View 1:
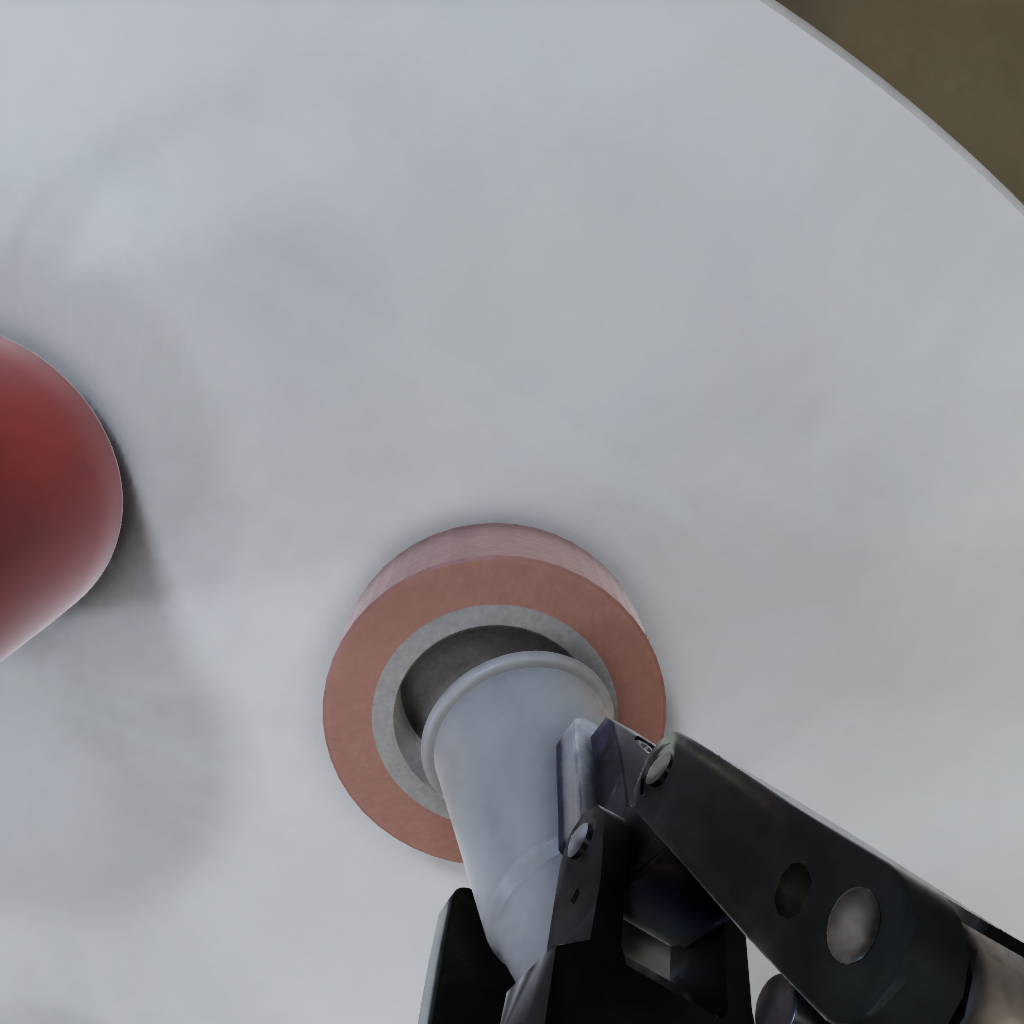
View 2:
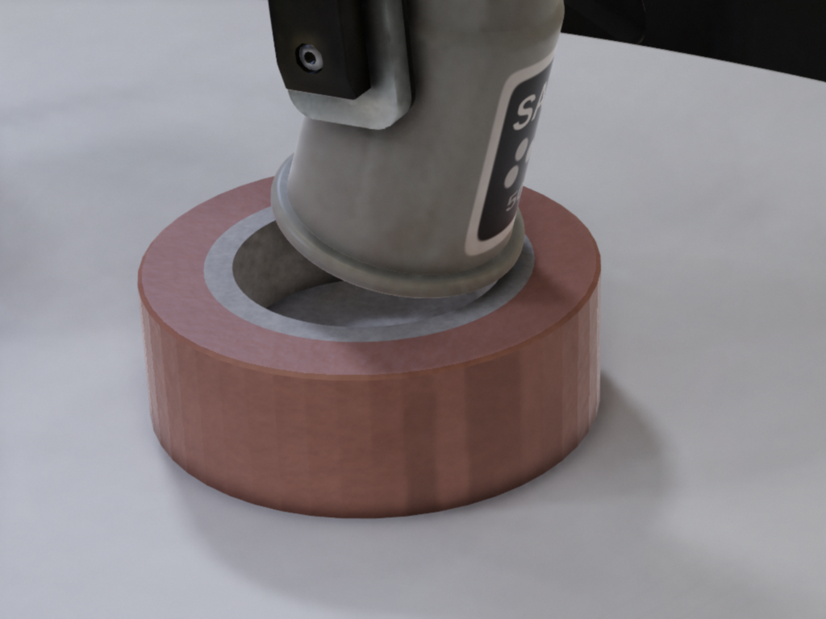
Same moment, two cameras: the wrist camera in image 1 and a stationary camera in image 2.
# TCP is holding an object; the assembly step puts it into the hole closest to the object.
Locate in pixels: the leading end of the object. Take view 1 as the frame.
(517, 730)
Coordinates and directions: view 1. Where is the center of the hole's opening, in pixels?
(495, 719)
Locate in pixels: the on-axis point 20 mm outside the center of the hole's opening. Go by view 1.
(496, 764)
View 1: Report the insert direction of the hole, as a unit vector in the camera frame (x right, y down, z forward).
[-0.03, -0.26, 0.97]
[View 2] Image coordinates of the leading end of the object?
(395, 222)
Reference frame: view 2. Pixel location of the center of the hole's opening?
(369, 260)
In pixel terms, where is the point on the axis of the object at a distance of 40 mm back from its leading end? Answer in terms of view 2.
(440, 37)
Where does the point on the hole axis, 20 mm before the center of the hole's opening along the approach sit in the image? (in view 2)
(364, 161)
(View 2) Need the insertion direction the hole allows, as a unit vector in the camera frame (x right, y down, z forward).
[0.03, 0.88, 0.48]
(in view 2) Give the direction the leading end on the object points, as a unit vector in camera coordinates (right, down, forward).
[-0.20, 0.77, 0.61]
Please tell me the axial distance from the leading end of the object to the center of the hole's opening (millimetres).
7.0 mm
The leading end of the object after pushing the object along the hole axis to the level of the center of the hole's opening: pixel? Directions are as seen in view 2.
(397, 256)
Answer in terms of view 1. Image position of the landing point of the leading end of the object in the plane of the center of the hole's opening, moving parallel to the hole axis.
(516, 716)
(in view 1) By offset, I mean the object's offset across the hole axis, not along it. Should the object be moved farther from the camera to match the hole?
Yes
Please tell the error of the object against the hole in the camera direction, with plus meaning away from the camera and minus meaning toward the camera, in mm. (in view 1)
-0.7 mm
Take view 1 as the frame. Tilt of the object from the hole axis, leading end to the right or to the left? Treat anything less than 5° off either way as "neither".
left
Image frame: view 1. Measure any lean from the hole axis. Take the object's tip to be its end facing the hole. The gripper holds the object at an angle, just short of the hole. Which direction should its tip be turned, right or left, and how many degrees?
Right, 13 degrees
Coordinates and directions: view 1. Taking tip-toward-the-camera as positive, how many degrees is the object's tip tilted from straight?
10 degrees
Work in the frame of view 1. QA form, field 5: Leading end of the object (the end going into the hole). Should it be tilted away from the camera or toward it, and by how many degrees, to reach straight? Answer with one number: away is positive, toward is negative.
10°
